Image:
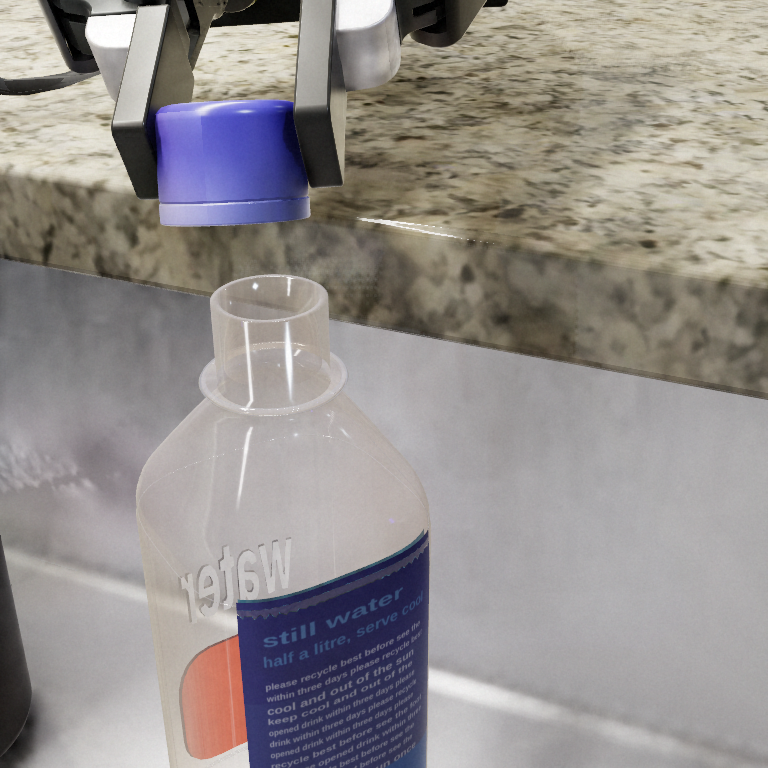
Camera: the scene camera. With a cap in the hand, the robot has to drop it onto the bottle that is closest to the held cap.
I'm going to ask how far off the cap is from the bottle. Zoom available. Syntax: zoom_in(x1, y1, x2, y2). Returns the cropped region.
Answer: zoom_in(70, 0, 460, 390)
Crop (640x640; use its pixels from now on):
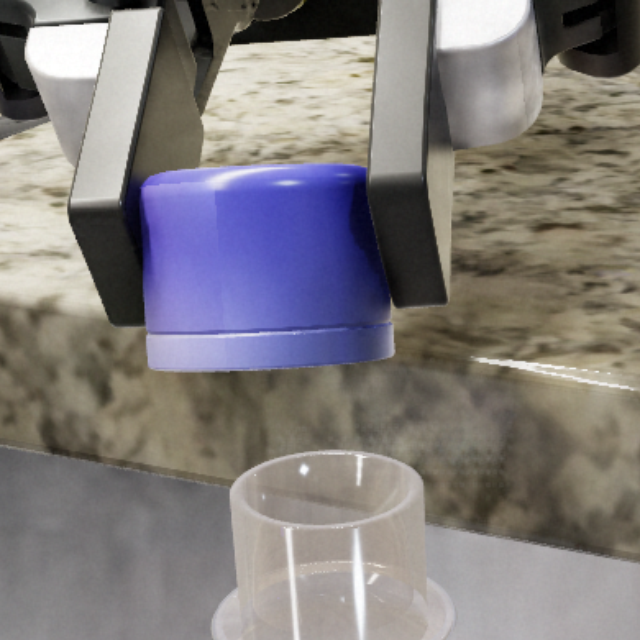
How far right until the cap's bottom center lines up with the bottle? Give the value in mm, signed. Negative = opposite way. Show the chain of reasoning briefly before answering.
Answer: Bottom at (272, 362), bottle at (327, 488)
Gap along the axis ≈ 18.1 mm
Pushed straight on, it lands at (282, 493)
Its miss has a component of 45.5 px left
Scale that way ≈ 7.73 px/mm
Offset = 45.5 / 7.73 = 5.9 mm
Final answer: 5.9
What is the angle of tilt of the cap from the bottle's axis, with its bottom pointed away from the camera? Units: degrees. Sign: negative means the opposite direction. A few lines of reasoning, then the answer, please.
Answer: If it were straight, the cap would be seen about 69° from end-on
It's seen about 87° from end-on
Its back end leans 87 - 69 = 18° away from the camera, so its bottom points toward the camera
Final answer: -18
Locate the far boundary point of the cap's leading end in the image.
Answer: (273, 355)
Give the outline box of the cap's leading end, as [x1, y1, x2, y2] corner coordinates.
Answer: [149, 353, 394, 372]
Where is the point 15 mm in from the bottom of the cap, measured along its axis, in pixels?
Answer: (264, 239)
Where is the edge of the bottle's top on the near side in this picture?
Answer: (331, 531)
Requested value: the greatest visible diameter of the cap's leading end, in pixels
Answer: 246
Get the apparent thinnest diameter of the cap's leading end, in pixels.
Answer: 14
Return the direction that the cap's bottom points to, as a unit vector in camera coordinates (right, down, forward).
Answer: [0.04, 0.98, 0.20]
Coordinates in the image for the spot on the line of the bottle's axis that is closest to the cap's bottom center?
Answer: (319, 357)
